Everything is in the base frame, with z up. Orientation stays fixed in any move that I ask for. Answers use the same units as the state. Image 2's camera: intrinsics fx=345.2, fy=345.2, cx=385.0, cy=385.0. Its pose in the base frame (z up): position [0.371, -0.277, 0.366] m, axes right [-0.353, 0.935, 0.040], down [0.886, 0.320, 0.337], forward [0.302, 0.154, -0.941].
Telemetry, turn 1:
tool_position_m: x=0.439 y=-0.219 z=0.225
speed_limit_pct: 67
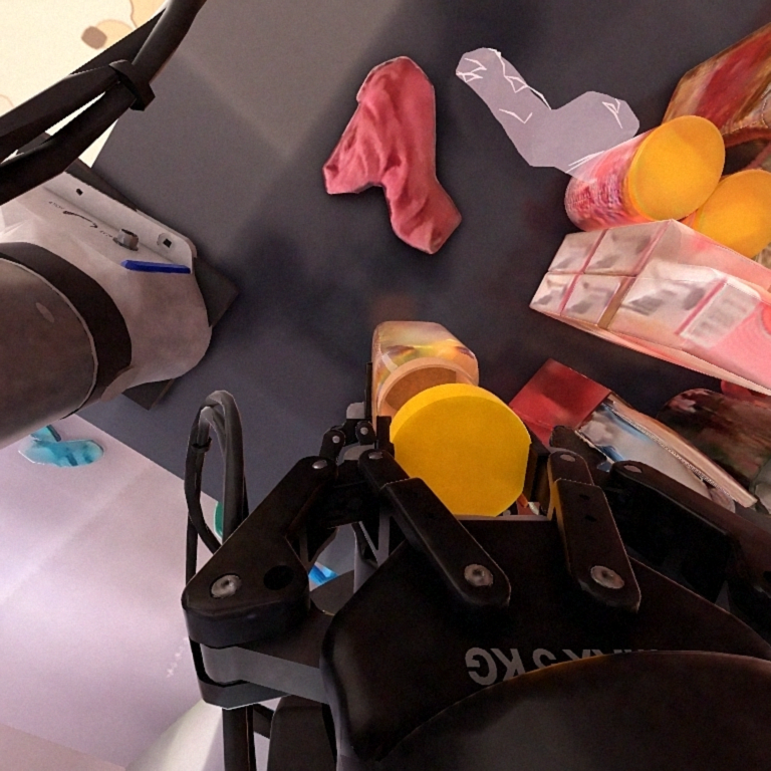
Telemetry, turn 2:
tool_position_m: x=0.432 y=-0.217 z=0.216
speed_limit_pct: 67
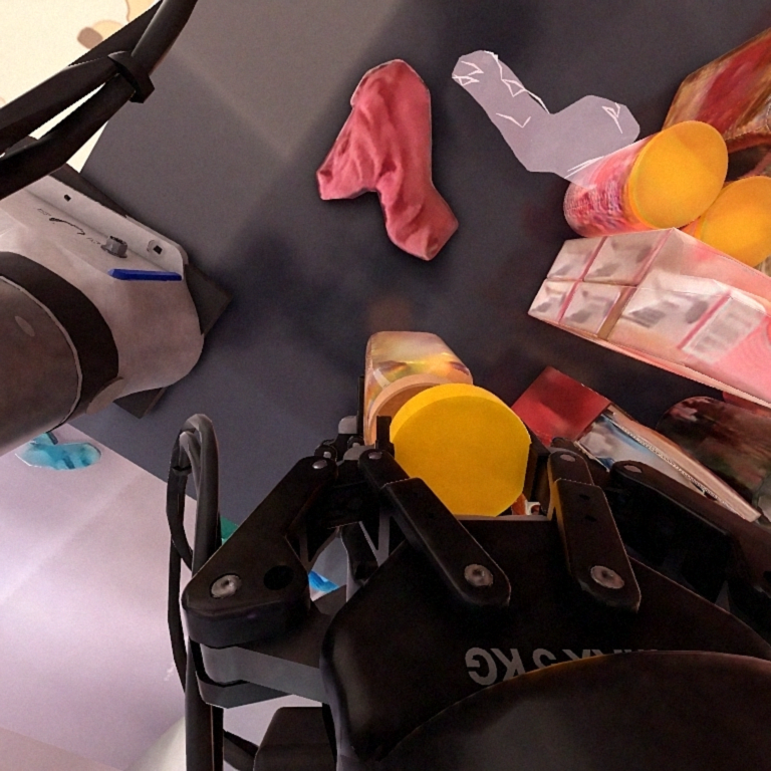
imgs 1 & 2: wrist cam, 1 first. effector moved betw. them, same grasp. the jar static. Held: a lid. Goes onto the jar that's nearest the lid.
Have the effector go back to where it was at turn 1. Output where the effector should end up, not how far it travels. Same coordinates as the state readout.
x=0.439 y=-0.219 z=0.225

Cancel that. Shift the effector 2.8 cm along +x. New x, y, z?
x=0.460 y=-0.217 z=0.216
